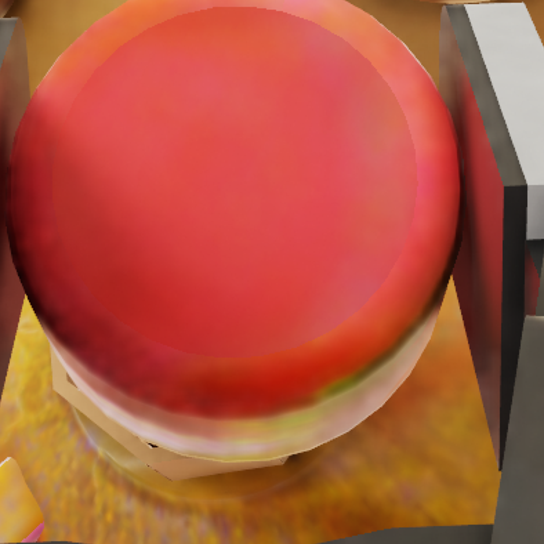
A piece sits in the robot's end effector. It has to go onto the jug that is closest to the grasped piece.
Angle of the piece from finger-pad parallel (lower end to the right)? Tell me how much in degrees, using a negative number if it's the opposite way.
-0.1

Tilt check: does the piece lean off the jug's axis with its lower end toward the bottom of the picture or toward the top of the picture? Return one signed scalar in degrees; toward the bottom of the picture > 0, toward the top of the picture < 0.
3.3

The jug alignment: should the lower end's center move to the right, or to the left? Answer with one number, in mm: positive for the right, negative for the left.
-7.6

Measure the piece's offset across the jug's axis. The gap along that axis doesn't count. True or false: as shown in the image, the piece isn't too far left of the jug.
True

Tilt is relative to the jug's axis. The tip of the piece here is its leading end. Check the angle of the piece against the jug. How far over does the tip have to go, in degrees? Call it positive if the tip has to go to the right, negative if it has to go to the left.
+6.0°

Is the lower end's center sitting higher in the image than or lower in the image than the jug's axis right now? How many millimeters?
Higher, 0.7 mm

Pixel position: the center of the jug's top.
[191, 307]

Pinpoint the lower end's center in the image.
[240, 252]

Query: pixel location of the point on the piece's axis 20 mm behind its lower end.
[236, 181]

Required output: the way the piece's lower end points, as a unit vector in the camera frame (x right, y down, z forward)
[-0.02, 0.44, 0.90]

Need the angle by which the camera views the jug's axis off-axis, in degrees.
13.6 deg

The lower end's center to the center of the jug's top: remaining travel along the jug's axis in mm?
Unclear from nearly end-on: probably 18 to 37 mm. A look from the side would settle it.

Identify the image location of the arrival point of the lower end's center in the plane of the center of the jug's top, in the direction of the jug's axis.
[268, 299]

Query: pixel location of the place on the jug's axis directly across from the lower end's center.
[154, 261]
